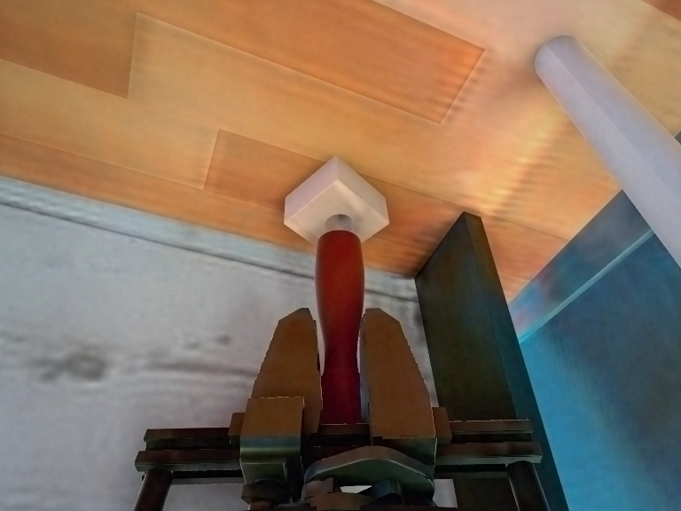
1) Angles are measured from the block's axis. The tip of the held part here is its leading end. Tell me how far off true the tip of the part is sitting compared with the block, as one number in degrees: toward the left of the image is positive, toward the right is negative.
-1.8°

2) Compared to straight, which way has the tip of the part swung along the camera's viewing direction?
Toward the camera

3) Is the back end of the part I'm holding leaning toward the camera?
No.

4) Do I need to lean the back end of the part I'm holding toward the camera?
Yes.

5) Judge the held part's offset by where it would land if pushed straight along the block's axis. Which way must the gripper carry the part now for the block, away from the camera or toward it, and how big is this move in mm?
Toward the camera, 4.4 mm.

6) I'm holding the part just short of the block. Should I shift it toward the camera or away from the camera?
I should shift it toward the camera.
